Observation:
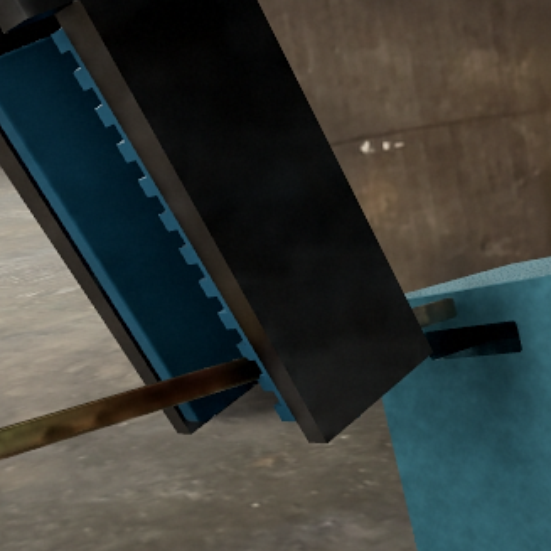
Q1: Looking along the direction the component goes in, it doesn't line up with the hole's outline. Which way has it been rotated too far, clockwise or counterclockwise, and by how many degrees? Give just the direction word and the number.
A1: counterclockwise 5.6
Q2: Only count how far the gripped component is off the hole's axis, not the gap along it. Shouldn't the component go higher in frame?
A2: No
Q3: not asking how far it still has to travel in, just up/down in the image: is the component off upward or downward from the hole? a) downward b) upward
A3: b
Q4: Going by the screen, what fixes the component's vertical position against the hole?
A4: Bring it lower
